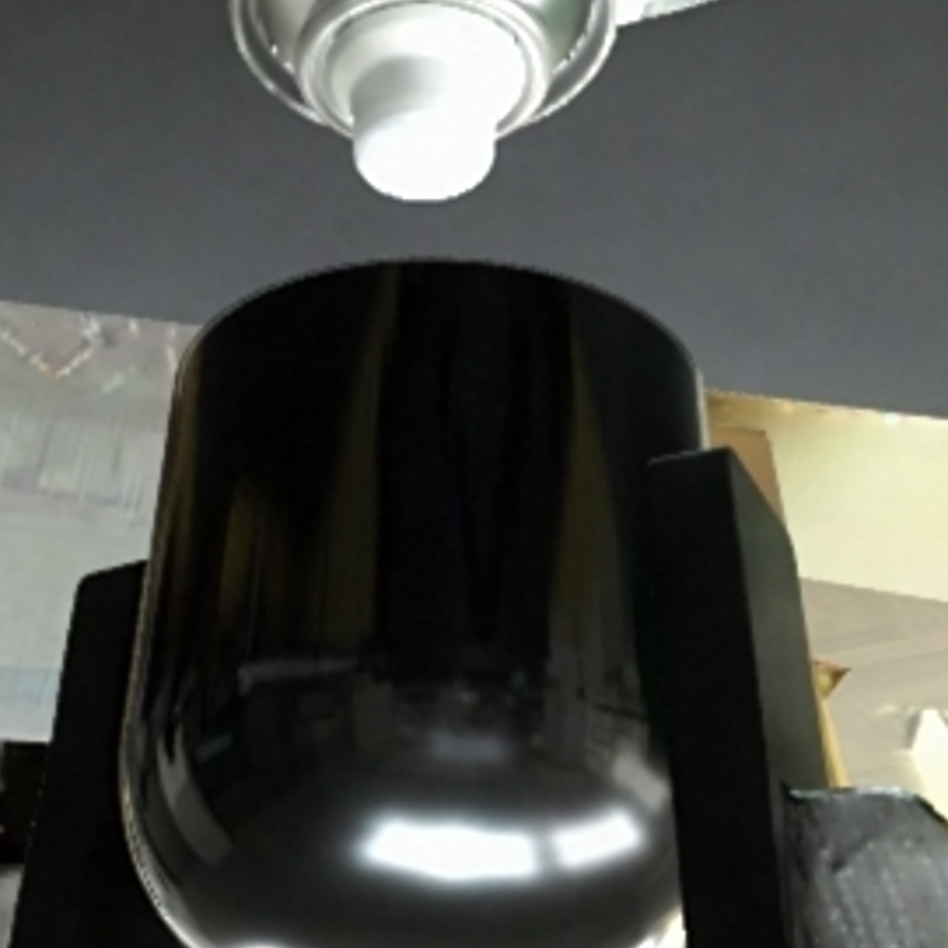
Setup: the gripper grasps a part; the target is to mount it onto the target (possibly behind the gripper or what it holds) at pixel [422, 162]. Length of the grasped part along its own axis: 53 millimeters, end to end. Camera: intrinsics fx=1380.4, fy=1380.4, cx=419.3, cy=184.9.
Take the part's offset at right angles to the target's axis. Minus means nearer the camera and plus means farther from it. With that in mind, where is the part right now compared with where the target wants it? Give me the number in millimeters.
-5 mm
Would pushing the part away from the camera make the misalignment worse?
No
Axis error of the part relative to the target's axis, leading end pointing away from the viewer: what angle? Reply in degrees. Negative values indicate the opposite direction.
1.3
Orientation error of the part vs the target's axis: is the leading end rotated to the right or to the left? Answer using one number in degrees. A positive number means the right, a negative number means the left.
1.1
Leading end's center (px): (438, 410)
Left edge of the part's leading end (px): (176, 404)
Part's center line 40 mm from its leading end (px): (428, 837)
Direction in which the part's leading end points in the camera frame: [0.03, -0.77, 0.63]
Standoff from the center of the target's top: 36 mm
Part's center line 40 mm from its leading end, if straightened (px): (438, 840)
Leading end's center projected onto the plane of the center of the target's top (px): (438, 137)
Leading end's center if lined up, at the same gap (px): (420, 431)
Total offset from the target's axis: 5 mm
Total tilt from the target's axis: 1.7°
